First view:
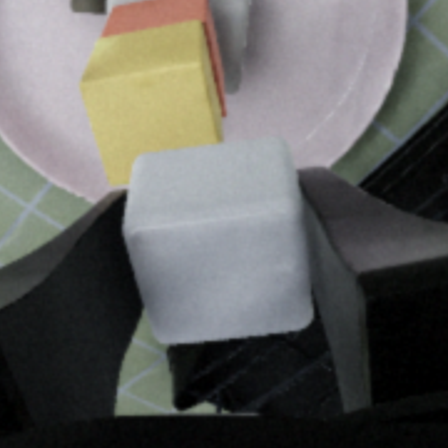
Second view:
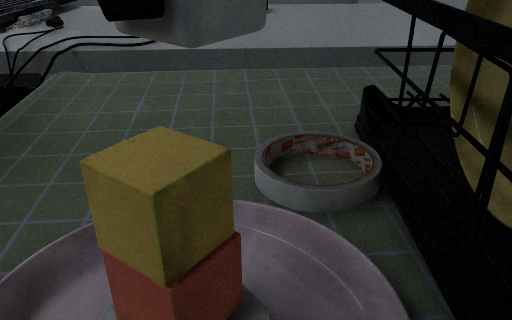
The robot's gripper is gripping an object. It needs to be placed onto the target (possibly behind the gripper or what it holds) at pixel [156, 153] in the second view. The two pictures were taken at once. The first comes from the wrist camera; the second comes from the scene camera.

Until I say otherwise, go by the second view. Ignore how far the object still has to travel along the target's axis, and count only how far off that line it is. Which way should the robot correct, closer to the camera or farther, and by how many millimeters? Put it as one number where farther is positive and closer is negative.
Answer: -9.4 mm

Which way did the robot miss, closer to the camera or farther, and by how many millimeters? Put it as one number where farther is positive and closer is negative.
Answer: +9.4 mm

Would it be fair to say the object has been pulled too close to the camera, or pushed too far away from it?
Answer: pushed

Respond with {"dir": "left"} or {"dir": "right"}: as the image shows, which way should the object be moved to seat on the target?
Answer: {"dir": "left"}

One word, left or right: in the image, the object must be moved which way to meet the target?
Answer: left
